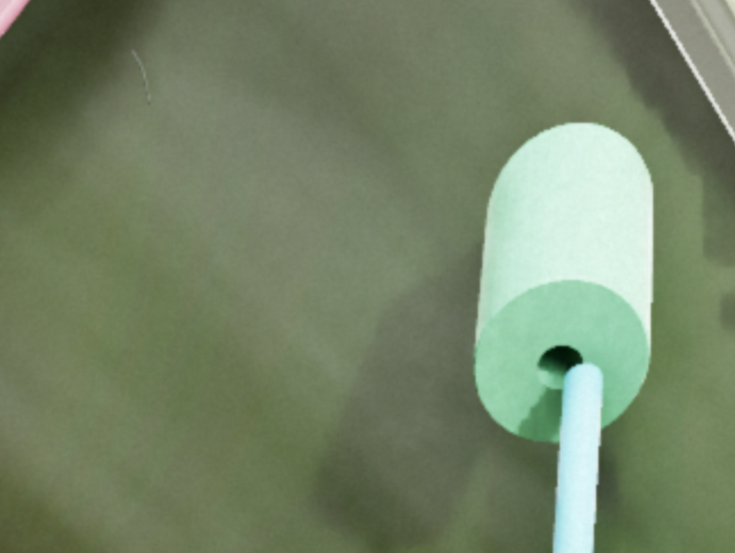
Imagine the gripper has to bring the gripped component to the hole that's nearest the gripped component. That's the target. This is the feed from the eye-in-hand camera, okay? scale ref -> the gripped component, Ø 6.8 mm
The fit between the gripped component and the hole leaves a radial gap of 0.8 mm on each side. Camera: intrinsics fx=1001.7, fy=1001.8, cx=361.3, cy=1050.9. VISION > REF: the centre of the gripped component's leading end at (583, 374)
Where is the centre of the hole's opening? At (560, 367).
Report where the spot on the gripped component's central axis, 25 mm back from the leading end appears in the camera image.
(575, 505)

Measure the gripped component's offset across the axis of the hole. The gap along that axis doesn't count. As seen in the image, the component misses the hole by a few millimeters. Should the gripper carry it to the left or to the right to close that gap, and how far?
To the left, 4 mm

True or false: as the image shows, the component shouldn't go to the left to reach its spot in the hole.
False

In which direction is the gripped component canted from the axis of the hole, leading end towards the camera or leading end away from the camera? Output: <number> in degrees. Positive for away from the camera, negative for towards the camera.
-12

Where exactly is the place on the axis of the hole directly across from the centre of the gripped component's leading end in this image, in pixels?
(559, 376)

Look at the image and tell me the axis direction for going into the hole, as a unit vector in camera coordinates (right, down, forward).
[0.10, -0.95, 0.30]

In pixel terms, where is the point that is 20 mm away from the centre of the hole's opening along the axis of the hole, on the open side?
(555, 453)

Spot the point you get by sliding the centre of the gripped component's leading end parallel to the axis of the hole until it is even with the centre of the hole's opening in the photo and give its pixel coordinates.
(584, 366)

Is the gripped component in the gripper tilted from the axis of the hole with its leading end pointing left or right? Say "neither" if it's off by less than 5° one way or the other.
neither
